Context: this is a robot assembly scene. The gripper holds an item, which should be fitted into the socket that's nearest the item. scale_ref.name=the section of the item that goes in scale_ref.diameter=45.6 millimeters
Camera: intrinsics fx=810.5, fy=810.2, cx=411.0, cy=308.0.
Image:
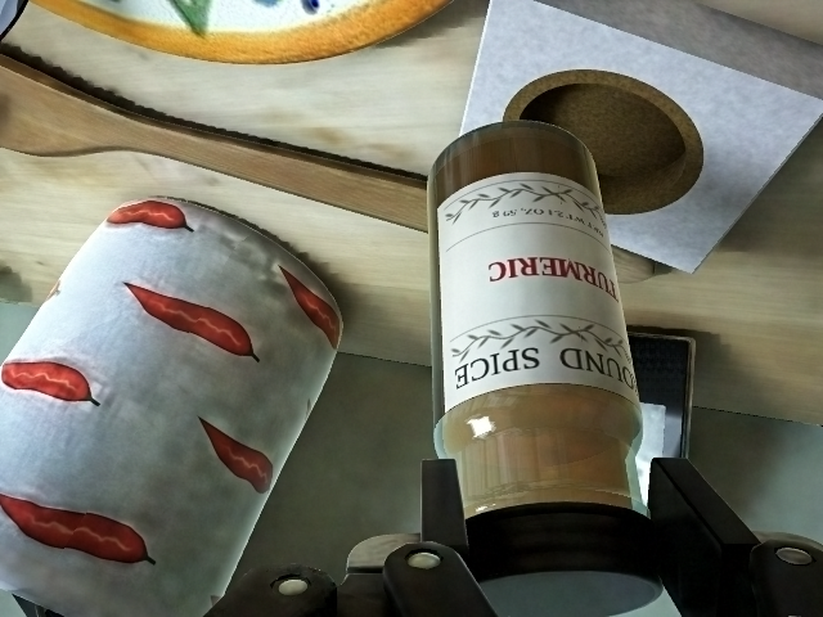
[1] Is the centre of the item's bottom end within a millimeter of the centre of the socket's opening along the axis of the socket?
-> No
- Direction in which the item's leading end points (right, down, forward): [-0.01, -0.83, 0.55]

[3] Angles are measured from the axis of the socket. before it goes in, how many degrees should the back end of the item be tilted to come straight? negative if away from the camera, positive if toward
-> -7°
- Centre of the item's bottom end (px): [510, 177]

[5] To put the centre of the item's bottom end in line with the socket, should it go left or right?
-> Right

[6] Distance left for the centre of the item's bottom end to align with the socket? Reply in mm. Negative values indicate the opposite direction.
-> -20.0
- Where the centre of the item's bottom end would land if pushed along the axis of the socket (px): [528, 132]
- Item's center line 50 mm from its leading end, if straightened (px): [449, 328]

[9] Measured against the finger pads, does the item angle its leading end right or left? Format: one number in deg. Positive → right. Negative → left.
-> 0

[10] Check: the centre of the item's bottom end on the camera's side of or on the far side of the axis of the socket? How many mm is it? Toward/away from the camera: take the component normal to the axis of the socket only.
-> Far side, 2.9 mm

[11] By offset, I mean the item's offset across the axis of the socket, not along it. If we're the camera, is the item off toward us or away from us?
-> away from us
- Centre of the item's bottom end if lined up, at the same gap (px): [582, 195]
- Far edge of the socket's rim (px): [576, 197]
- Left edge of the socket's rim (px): [518, 121]
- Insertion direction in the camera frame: [0.35, -0.82, 0.45]
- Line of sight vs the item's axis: 48°

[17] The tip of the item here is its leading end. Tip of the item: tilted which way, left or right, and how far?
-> 21° to the left

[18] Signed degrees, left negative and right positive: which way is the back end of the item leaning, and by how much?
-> +21°
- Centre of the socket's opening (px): [598, 148]
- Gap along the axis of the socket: 17.2 mm
